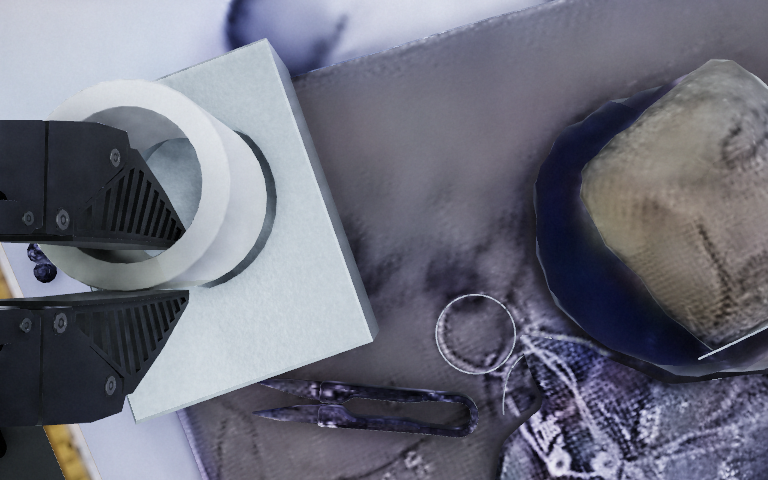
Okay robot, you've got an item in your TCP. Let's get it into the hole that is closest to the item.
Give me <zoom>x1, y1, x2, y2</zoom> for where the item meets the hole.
<zoom>0, 10, 380, 390</zoom>
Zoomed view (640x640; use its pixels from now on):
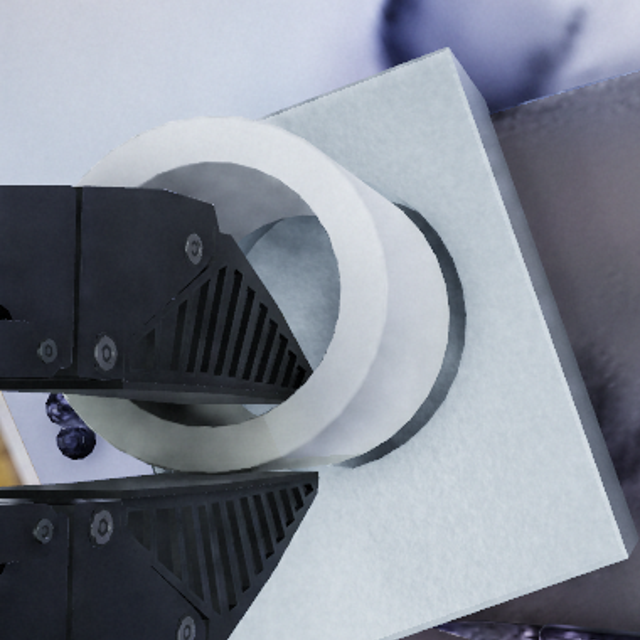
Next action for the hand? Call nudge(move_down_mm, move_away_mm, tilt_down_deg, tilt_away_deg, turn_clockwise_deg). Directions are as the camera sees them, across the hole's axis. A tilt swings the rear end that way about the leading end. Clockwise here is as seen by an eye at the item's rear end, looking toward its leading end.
nudge(-0.2, 0.1, 1, 0, 0)
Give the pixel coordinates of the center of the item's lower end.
(305, 320)
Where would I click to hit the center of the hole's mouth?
(318, 322)
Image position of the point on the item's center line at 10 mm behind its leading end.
(288, 315)
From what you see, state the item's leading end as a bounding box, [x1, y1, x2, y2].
[164, 176, 449, 466]
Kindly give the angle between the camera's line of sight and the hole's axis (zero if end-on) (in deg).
21 deg
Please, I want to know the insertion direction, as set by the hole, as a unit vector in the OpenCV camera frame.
[0.06, 0.03, 1.00]
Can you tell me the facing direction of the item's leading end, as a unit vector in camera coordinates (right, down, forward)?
[0.05, 0.04, 1.00]
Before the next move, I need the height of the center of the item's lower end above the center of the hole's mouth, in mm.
7.5 mm
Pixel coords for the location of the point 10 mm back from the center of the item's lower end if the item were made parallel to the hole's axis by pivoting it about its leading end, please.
(288, 316)
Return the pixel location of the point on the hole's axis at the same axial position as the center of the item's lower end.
(305, 319)
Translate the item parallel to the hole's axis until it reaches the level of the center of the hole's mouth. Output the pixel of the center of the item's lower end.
(318, 323)
